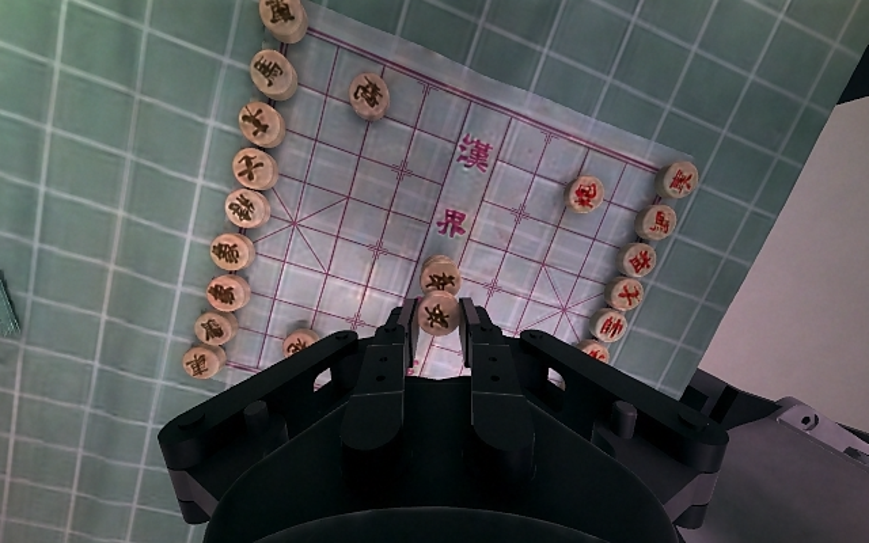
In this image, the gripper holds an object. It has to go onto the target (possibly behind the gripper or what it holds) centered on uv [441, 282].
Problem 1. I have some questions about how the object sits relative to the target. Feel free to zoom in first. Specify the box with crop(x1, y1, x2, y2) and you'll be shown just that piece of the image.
crop(340, 220, 510, 390)
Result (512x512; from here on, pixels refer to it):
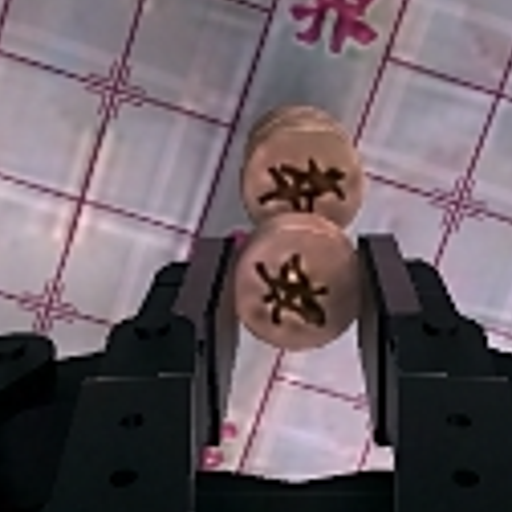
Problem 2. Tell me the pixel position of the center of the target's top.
[304, 187]
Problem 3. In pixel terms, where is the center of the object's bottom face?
[297, 271]
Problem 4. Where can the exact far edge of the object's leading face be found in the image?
[312, 328]
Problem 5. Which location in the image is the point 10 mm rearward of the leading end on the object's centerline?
[297, 292]
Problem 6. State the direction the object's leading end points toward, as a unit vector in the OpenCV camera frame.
[0.01, -0.24, 0.97]
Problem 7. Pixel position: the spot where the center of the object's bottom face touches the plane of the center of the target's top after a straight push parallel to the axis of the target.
[295, 264]
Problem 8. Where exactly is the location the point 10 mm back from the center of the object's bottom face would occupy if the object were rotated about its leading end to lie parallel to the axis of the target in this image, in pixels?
[300, 288]
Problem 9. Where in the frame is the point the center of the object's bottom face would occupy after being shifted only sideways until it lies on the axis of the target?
[305, 192]
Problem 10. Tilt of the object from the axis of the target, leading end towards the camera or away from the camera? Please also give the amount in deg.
towards, 3.0°
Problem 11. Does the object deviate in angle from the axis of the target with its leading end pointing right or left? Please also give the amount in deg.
right, 4.6°
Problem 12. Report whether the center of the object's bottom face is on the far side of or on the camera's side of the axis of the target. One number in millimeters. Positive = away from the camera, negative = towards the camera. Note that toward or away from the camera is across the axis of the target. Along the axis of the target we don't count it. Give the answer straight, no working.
+14.8
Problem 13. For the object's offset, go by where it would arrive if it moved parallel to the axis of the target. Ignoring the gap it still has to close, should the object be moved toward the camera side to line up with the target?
Yes
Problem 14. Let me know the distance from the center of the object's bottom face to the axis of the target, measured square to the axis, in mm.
15.8 mm
